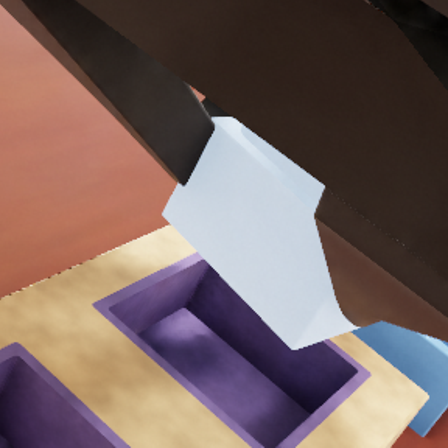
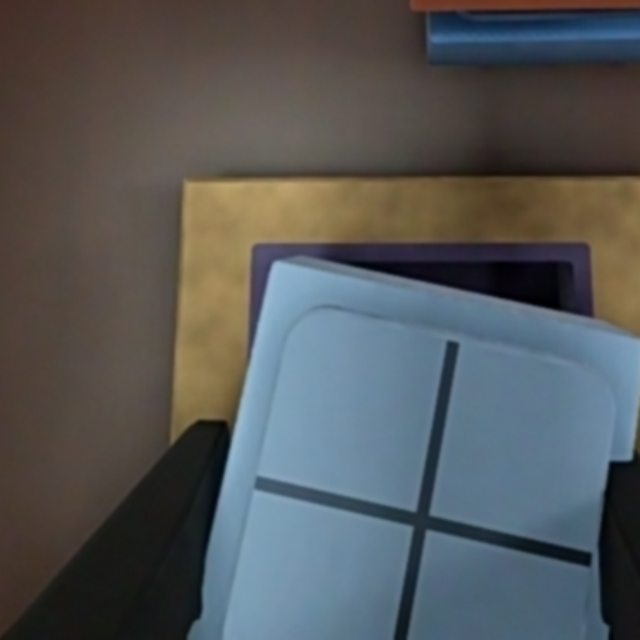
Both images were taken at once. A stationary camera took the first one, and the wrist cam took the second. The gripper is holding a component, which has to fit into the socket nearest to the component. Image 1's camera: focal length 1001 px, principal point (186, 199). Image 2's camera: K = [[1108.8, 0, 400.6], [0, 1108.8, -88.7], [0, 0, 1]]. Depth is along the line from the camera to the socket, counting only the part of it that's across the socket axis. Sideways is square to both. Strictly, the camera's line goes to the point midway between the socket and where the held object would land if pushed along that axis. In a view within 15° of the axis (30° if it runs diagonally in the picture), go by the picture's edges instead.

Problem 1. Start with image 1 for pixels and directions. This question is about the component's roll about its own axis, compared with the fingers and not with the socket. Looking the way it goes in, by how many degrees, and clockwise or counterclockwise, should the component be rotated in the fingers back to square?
It should be rotated 11° counterclockwise back to square.

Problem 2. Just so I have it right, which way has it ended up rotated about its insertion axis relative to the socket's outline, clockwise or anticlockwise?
Clockwise
